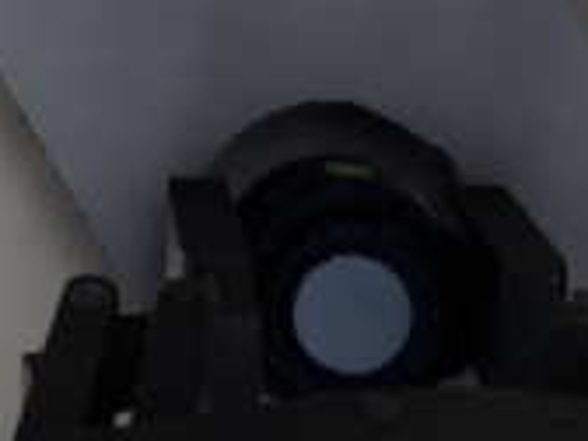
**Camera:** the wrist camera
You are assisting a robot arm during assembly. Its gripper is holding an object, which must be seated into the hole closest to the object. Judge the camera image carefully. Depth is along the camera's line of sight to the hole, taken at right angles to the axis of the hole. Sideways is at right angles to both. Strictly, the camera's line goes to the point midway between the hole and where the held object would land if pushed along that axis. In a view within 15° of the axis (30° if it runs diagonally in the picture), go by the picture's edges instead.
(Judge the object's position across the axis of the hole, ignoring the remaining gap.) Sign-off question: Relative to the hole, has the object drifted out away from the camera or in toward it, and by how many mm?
Out away from the camera, 3.2 mm
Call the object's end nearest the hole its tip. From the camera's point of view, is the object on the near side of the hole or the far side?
The far side.
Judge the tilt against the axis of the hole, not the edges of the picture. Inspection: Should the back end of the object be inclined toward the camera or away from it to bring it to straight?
The back end should be inclined 7.5° away from the camera.
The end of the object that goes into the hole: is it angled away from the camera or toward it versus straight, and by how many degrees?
Away from the camera, 7.5°
